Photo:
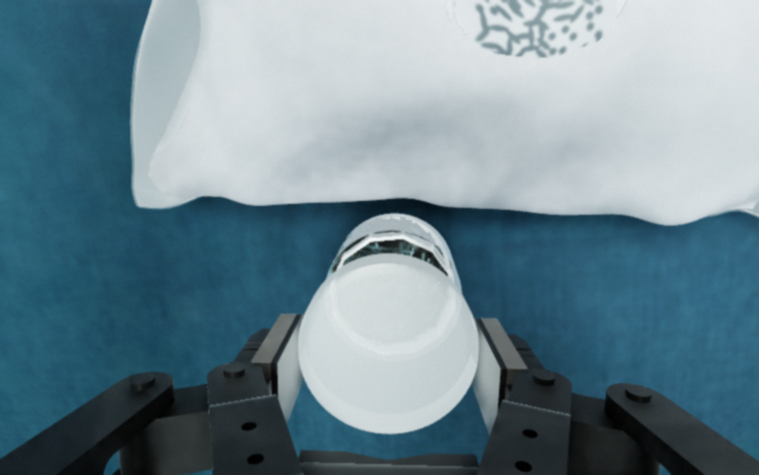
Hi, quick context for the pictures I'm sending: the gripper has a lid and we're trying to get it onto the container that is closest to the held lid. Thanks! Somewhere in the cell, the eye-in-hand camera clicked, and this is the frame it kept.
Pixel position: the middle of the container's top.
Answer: [392, 297]
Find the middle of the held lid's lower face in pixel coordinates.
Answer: [388, 336]
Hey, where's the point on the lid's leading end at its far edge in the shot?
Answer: [381, 413]
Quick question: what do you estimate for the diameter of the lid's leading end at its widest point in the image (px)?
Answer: 169
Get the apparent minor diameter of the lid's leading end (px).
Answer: 160
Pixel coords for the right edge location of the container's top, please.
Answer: [456, 302]
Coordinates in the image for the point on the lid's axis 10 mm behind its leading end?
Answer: [388, 348]
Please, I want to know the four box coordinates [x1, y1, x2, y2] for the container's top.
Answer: [331, 236, 454, 354]
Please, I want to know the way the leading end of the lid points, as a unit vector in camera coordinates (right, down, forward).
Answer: [0.02, -0.17, 0.98]
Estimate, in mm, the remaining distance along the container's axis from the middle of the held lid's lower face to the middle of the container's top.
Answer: 28 mm
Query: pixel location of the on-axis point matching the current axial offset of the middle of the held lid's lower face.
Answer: [389, 327]
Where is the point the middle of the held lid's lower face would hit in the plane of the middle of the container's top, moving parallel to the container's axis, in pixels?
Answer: [391, 304]
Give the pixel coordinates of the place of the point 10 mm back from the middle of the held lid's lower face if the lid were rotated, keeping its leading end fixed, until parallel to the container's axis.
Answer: [387, 350]
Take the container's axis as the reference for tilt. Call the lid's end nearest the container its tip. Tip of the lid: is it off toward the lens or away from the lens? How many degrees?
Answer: Away from the lens, 3°
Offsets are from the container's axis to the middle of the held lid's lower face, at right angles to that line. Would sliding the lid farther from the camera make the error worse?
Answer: Yes
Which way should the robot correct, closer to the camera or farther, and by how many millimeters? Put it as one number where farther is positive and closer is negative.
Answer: -3 mm
